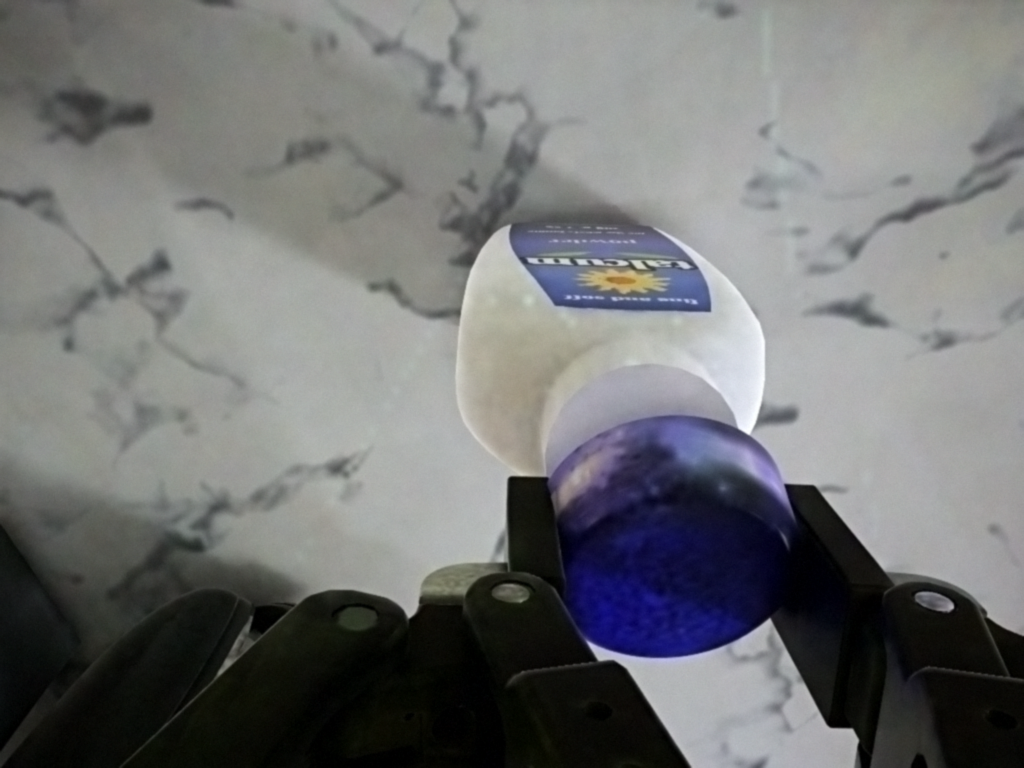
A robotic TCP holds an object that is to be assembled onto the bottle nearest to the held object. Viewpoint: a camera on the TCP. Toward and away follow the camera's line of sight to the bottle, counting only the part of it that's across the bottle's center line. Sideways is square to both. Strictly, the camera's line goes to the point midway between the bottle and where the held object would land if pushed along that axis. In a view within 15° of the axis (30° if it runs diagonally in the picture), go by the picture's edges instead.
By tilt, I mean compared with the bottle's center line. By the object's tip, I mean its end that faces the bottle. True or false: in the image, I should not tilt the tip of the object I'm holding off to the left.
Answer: False

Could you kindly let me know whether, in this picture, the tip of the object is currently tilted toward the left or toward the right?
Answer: The tip is tilted toward the right.

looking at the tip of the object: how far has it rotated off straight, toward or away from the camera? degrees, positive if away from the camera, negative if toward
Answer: -17.0°

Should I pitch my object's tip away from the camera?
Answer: Yes.

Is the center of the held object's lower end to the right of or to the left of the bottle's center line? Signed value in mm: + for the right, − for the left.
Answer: -0.5
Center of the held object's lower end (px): (660, 508)
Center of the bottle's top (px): (643, 457)
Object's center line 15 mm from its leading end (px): (673, 577)
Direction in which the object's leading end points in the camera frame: [-0.02, -0.60, 0.80]
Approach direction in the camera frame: [-0.03, -0.31, 0.95]
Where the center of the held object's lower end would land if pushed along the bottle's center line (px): (641, 460)
